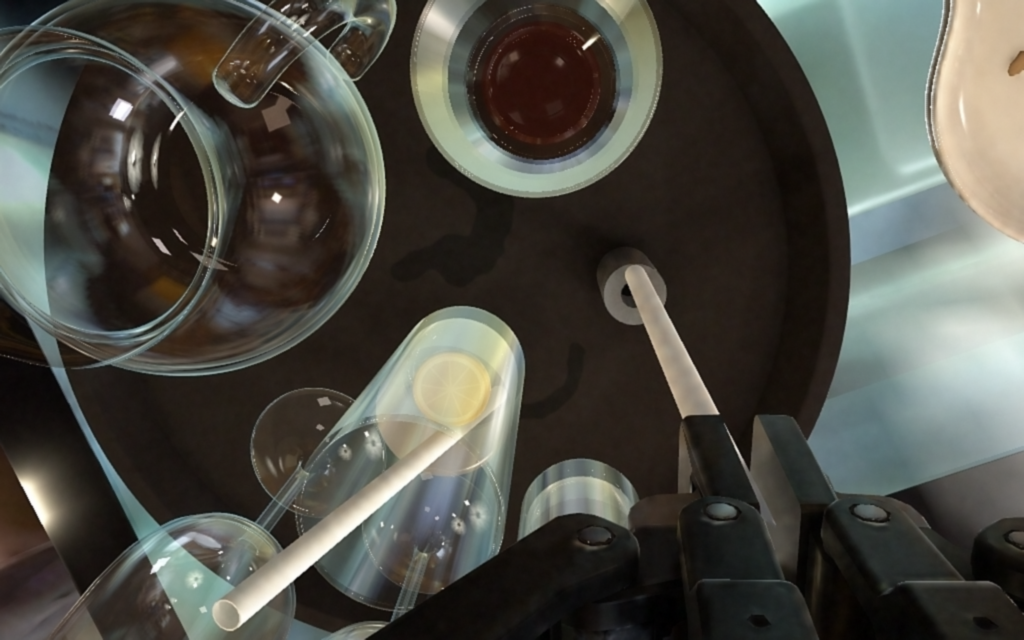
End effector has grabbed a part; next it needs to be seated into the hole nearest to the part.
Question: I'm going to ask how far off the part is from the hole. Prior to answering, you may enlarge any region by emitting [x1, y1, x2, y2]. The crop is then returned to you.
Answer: [580, 200, 710, 330]
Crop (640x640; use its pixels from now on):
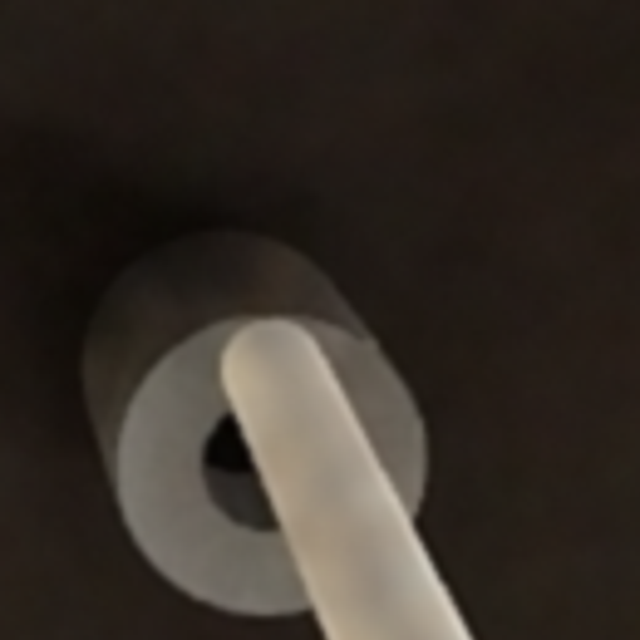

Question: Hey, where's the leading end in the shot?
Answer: (271, 367)

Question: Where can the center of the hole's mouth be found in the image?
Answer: (269, 464)

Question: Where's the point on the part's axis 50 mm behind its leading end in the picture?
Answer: (346, 529)

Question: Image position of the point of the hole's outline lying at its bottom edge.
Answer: (267, 532)

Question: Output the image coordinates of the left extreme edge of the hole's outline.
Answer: (200, 464)

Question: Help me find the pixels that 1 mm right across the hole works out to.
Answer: 12.4

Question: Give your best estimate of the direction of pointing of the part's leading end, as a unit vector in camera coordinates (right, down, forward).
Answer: [0.03, -0.27, 0.96]

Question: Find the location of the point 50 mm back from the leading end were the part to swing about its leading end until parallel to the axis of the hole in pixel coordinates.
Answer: (341, 489)

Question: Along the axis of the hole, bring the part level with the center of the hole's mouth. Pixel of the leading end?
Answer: (263, 353)

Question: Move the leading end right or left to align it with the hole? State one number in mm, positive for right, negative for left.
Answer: 0.8

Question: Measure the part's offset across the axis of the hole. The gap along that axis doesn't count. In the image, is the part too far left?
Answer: Yes

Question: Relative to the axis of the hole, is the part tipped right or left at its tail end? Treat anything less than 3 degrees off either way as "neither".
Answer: neither

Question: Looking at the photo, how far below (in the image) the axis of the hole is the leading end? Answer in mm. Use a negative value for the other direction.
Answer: -9.1

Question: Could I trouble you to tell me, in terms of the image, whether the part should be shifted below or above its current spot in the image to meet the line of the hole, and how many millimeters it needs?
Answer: Below, 9.1 mm

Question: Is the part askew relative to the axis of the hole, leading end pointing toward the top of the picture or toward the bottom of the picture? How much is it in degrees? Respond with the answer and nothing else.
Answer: Up, 3 degrees

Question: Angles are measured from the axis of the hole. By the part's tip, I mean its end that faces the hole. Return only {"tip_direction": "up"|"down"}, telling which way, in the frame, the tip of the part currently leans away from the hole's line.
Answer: {"tip_direction": "up"}
